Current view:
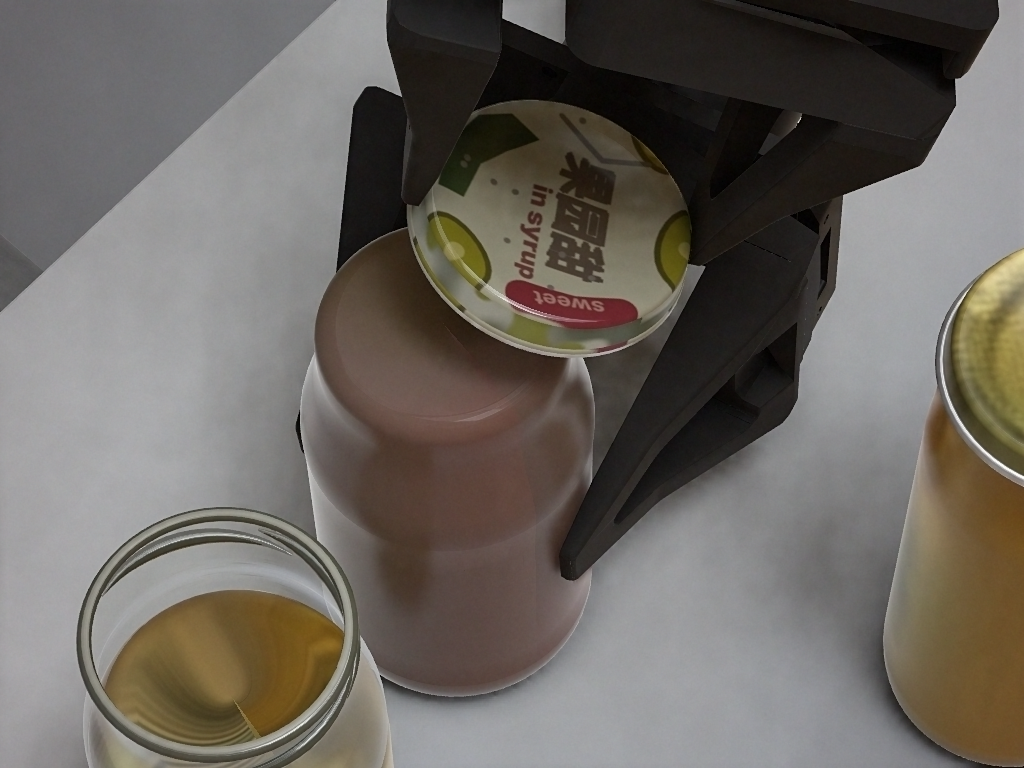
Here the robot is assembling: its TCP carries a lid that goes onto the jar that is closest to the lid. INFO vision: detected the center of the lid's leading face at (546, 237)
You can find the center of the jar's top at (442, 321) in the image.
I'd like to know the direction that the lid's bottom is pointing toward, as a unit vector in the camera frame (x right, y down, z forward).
[-0.28, 0.53, 0.80]
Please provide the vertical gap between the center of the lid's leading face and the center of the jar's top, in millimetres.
18 mm
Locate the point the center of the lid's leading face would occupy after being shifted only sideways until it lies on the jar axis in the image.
(439, 274)
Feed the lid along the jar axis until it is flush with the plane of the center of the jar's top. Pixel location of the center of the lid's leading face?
(546, 286)
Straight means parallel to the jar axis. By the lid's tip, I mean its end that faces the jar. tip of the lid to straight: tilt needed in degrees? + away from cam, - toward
+3°
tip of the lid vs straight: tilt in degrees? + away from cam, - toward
-3°
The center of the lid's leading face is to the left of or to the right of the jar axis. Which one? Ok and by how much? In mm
Right, 22 mm
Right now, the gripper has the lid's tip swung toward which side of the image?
Left
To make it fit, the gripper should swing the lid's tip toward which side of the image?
Right
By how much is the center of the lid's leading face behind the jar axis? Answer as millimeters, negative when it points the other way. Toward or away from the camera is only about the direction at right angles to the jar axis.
8
